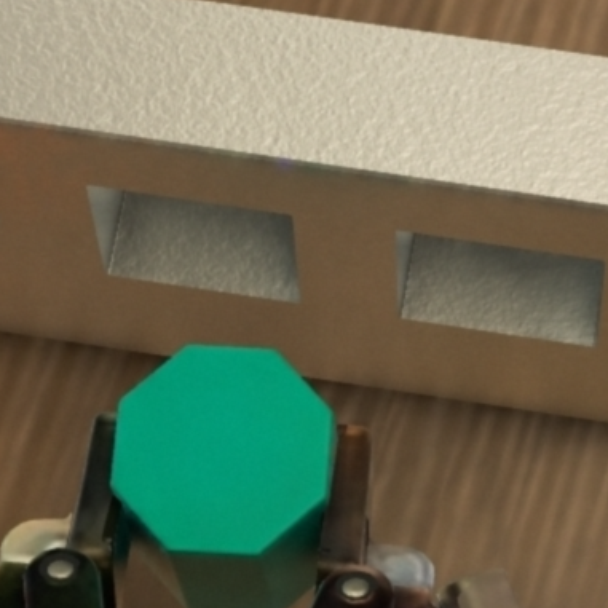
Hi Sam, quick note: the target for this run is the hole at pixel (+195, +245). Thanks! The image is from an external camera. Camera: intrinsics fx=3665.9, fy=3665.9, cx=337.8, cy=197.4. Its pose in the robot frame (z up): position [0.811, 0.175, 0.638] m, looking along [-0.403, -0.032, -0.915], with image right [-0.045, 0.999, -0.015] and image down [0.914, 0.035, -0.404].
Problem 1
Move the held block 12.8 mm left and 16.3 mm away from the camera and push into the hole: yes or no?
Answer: No. Tilt the held block's rear end 5 deg left, pivoting on its leading end. Then make that move, and slide it straight in.
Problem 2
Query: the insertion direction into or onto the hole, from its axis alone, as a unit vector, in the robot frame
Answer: [-0.99, 0.12, 0.00]
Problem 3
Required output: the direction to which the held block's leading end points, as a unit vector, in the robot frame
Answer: [-1.00, 0.03, 0.04]
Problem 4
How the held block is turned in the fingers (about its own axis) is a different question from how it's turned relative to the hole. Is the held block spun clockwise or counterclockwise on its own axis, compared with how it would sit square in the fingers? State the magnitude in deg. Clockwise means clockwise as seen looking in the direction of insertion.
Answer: Counterclockwise, 2 deg
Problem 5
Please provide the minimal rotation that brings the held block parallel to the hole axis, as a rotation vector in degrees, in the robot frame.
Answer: [0, -2, -5]
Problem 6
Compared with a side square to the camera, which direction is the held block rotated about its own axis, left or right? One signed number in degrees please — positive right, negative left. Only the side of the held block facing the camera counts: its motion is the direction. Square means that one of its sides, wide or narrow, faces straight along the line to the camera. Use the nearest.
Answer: -6
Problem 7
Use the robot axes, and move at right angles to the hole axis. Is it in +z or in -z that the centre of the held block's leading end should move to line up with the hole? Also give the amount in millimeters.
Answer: -z, 14.7 mm
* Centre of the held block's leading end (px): [241, 384]
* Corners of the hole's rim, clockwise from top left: [85, 184], [292, 214], [300, 303], [105, 274]
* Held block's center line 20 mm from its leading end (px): [231, 493]
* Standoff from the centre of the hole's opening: 30.8 mm
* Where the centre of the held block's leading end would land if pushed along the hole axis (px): [271, 225]
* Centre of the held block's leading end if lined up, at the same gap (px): [164, 401]
